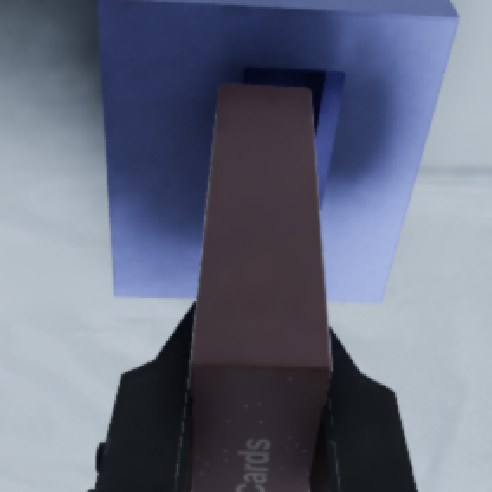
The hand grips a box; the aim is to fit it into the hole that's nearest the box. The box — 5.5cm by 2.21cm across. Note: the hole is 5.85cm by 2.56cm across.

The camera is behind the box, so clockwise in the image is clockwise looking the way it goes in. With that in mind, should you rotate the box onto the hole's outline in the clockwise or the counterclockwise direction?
Rotate it in the clockwise direction.
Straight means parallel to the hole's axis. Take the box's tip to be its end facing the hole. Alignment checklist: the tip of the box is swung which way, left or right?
right
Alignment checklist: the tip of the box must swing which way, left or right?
left
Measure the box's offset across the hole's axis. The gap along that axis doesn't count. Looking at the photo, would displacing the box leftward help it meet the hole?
No
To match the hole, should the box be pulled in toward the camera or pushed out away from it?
Pushed out
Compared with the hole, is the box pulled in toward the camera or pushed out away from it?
Pulled in
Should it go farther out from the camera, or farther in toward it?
Farther out from the camera, 3.6 mm.
